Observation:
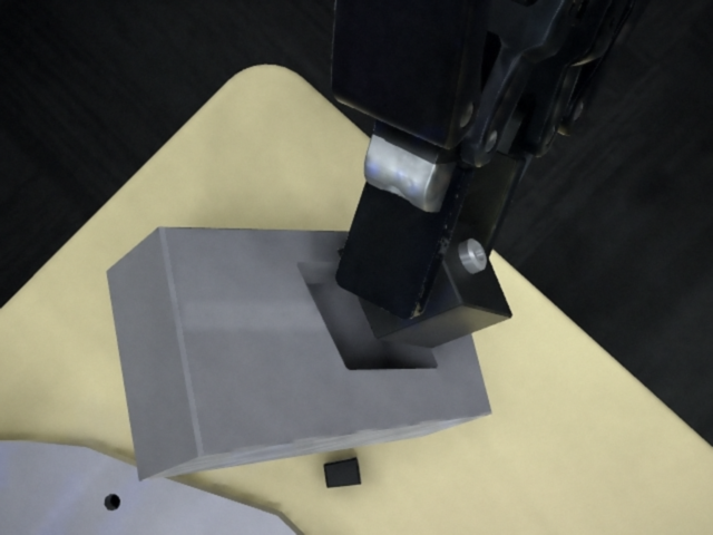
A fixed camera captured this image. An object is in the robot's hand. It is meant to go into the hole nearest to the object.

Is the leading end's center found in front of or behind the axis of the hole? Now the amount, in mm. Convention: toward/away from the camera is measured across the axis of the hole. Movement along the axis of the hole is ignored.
Behind, 1.2 mm

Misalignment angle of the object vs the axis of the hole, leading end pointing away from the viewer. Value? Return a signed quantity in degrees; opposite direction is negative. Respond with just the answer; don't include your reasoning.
-17

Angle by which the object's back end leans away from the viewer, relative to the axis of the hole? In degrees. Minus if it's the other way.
17

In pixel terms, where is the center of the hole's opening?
(369, 316)

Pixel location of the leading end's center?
(384, 301)

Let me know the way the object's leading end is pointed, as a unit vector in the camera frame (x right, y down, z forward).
[-0.79, 0.36, 0.51]

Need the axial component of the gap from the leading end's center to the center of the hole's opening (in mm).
6.4 mm

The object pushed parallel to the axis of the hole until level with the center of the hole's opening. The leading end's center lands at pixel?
(369, 309)

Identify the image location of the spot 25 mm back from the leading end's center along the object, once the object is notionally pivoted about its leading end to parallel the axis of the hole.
(451, 267)

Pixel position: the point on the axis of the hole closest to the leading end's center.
(385, 309)

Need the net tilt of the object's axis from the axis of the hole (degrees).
17°
